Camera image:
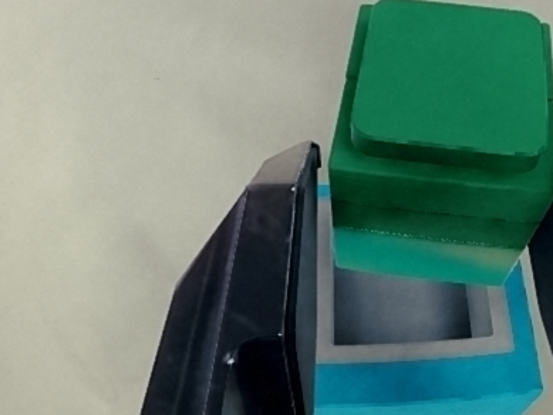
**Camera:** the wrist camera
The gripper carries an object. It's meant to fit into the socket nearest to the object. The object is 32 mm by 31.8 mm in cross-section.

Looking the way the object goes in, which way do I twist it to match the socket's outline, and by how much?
Counterclockwise, 11°
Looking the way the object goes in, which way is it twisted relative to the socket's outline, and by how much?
Clockwise, 11°
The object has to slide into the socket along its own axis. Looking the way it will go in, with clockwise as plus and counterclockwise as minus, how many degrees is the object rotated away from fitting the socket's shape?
+11°
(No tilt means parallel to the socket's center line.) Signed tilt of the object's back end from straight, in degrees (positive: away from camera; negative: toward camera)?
-7°
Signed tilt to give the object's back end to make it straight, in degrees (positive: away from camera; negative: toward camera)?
+7°
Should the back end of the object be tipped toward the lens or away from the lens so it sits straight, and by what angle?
Away from the lens, 7°
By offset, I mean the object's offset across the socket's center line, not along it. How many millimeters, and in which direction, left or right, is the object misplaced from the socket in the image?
2.2 mm, right
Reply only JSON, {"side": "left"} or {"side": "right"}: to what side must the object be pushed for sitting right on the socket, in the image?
{"side": "left"}
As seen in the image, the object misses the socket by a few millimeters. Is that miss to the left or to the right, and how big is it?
To the right, 2.2 mm
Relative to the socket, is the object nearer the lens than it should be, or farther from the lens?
Nearer
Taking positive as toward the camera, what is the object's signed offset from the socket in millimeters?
+1.5 mm
